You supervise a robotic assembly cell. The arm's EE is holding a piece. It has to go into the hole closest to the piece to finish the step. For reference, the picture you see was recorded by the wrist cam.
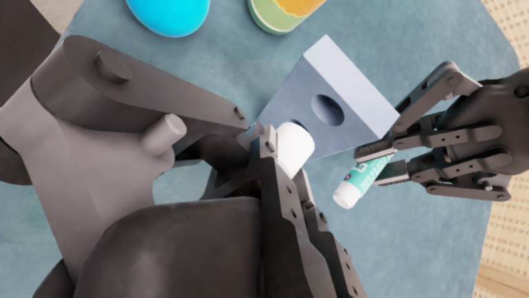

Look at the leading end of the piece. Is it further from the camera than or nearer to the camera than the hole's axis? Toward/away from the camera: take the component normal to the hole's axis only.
nearer

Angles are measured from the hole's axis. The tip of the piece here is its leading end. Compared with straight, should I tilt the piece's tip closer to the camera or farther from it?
Closer to the camera.

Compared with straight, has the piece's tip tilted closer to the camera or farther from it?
Farther from the camera.

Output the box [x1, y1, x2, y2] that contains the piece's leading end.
[279, 122, 314, 154]

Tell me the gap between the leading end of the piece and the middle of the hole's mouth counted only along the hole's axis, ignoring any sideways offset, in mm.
31.9

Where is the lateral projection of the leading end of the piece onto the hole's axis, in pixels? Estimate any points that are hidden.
(296, 142)

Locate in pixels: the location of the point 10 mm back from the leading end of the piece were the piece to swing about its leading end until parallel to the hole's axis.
(285, 150)

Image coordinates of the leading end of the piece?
(296, 138)

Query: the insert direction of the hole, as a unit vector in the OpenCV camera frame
[0.68, -0.67, 0.31]

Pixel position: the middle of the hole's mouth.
(326, 110)

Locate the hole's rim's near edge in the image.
(335, 101)

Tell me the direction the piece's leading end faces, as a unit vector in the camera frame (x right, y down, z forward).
[0.60, -0.65, 0.46]

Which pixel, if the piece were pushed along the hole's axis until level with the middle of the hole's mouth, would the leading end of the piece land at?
(327, 106)
